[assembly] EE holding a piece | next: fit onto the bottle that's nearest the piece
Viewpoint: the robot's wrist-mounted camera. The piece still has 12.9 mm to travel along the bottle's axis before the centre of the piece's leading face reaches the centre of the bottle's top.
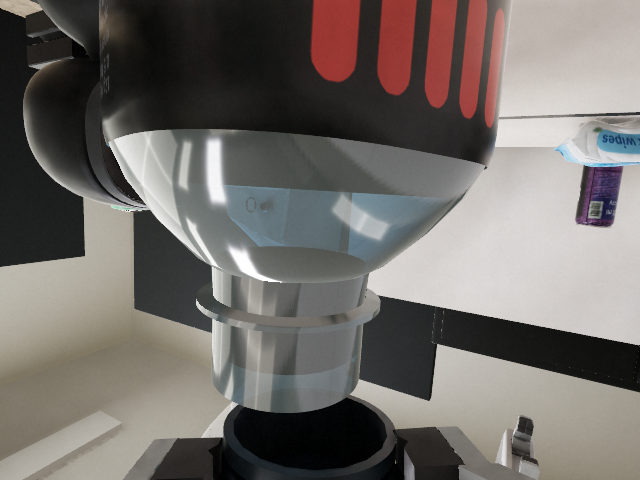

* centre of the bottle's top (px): (286, 368)
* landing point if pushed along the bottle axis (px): (313, 369)
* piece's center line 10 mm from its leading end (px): (307, 465)
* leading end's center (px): (310, 421)
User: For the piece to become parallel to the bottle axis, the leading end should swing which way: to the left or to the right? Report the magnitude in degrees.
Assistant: left, 0.1 degrees
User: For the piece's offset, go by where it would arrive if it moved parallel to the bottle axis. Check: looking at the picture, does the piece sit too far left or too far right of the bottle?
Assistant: Too far right
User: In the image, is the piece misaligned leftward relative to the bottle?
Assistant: No
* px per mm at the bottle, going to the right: 4.4
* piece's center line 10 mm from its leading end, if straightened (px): (308, 460)
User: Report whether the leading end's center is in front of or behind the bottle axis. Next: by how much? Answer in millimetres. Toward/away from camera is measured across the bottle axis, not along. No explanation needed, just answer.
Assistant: 0 mm
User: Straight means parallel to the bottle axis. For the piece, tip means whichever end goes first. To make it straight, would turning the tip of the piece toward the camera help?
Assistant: Yes
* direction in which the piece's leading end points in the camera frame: [0.06, -1.00, 0.00]
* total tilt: 8.0 degrees
